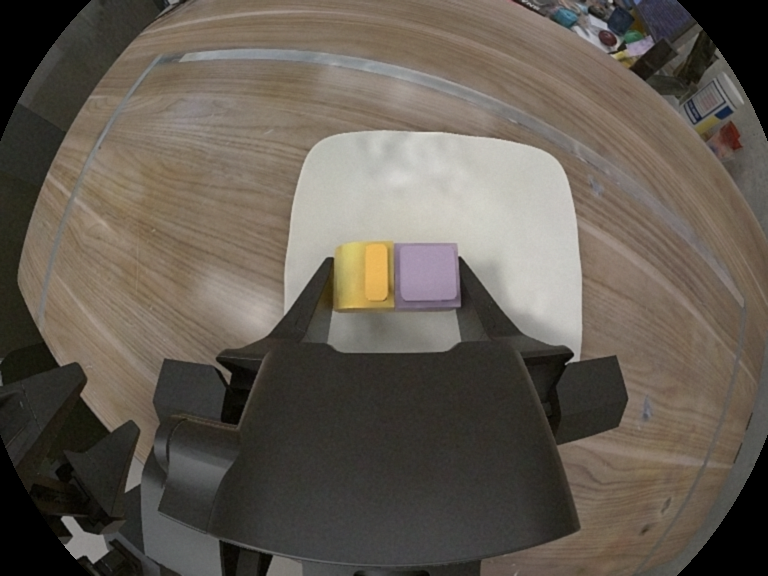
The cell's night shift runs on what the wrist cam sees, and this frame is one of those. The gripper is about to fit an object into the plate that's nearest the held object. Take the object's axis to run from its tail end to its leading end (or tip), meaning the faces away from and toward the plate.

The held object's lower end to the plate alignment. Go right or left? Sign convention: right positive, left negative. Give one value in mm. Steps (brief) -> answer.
Leading end at x=393, y=285, plate at x=447, y=272
Gap along the axis ≈ 13.7 mm
Pushed straight in, it lands at x=393, y=287
Its miss has a component of 54.5 px left
Scale that way ≈ 1.57 px/mm
Offset = 54.5 / 1.57 = 34.7 mm
Answer: 34.7
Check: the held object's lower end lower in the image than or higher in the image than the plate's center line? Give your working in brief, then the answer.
Leading end at x=393, y=285, plate at x=447, y=272
Gap along the axis ≈ 13.7 mm
Pushed straight in, it lands at x=393, y=287
Its miss has a component of 14.7 px down in the image
Scale that way ≈ 1.57 px/mm
Offset = 14.7 / 1.57 = 9.4 mm
Answer: lower
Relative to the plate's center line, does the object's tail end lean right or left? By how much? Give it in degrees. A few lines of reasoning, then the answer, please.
Leading end at x=393, y=285
30 mm back along its center line: x=394, y=274
If it were straight, that would be at x=395, y=278
The difference has a component of 1.0 px left
At about 2.11 px/mm, that's 1.0 / 2.11 = 0.5 mm
Its tail end leans asin(0.5 / 30) = 1° that way, so its leading end points right
Answer: left, 1 degree
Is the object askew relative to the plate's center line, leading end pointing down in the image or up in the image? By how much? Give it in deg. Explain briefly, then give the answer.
Leading end at x=393, y=285
30 mm back along its center line: x=394, y=274
If it were straight, that would be at x=395, y=278
The difference has a component of 4.4 px up in the image
At about 2.09 px/mm, that's 4.4 / 2.09 = 2.1 mm
Its tail end leans asin(2.1 / 30) = 4° that way, so its leading end points down in the image
Answer: down, 4 degrees
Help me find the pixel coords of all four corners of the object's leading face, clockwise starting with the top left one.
x=339, y=259, x=446, y=258, x=449, y=311, x=339, y=313
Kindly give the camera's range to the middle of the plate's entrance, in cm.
18.3 cm
